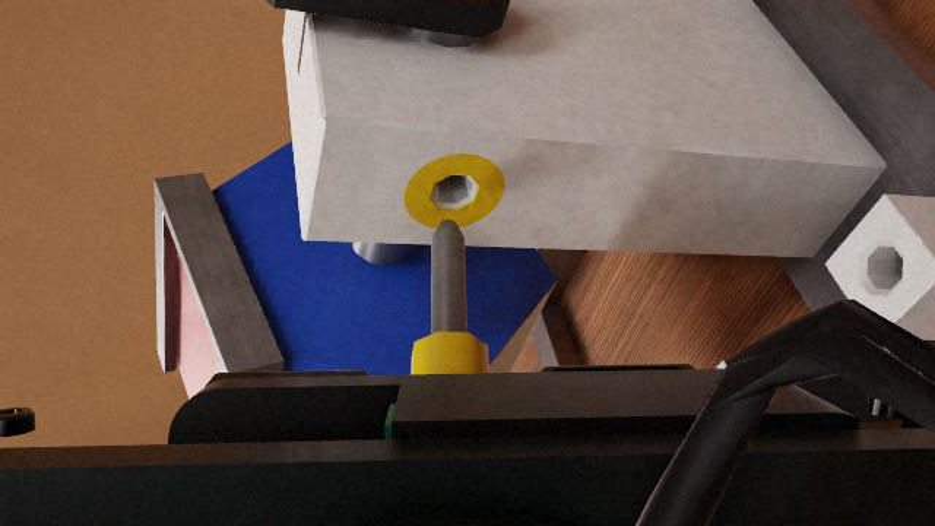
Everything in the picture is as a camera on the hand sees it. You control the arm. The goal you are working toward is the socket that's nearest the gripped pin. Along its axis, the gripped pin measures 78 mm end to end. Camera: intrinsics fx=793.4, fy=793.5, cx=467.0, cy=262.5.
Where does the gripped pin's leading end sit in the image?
[447, 223]
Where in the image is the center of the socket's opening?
[454, 193]
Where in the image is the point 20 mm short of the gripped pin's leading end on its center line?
[448, 290]
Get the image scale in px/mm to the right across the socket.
4.0
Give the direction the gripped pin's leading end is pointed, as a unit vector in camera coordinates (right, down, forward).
[-0.02, -0.80, 0.60]
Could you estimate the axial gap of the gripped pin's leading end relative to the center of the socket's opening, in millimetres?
8.7 mm
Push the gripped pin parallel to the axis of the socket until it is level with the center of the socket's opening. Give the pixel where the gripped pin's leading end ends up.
[441, 199]
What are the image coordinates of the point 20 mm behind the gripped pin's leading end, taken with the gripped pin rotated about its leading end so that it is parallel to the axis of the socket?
[464, 285]
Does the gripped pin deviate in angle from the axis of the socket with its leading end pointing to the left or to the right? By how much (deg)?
right, 11 degrees
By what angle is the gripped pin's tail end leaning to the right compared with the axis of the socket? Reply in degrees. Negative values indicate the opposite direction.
-11
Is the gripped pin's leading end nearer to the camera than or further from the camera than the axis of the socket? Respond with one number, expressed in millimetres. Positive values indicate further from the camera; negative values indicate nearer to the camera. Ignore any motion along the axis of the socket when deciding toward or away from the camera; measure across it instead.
0.9
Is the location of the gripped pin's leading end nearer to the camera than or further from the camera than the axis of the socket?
further
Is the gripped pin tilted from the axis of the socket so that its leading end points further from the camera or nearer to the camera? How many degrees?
nearer, 2 degrees
